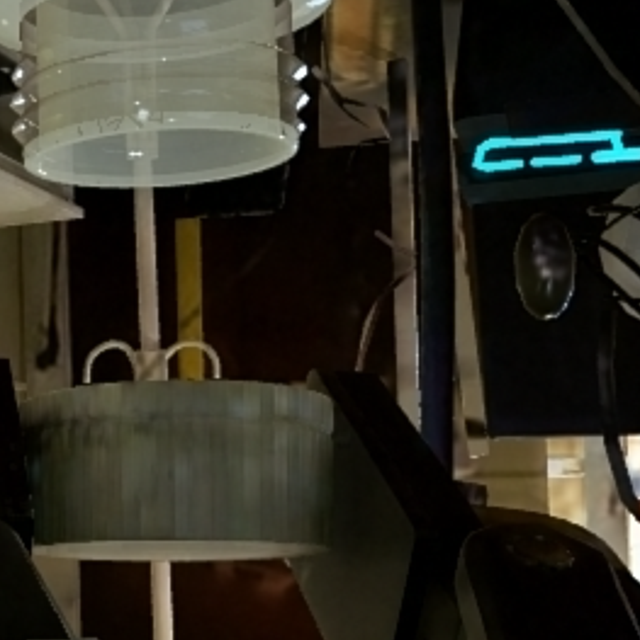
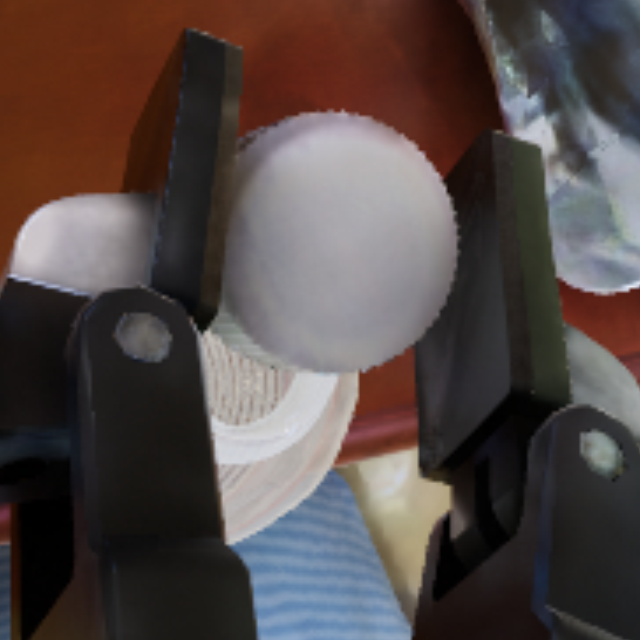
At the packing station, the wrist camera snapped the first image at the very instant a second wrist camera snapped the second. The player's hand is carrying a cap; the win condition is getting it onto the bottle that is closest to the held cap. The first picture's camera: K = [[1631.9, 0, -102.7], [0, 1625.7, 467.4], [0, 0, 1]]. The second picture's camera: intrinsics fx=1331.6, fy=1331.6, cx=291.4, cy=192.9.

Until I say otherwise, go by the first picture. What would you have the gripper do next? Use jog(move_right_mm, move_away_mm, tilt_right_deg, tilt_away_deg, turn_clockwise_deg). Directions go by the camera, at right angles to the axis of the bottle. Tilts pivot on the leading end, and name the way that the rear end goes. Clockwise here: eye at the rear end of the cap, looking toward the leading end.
jog(-0.5, -10.6, 1, 5, 0)
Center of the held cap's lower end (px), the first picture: x=172, y=404
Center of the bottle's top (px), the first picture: x=159, y=160
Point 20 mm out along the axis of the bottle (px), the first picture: x=166, y=374
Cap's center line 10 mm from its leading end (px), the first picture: x=173, y=505
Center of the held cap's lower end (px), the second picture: x=299, y=246
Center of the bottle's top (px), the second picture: x=255, y=346
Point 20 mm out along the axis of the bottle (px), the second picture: x=295, y=335
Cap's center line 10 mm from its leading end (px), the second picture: x=324, y=243
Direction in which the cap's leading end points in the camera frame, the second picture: [-0.29, 0.08, 0.95]
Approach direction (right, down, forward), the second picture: [-0.27, 0.18, 0.95]
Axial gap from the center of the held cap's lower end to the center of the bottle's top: 0.022 m
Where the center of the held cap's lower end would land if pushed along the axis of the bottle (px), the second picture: x=254, y=269
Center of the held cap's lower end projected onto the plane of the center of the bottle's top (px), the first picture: x=165, y=182
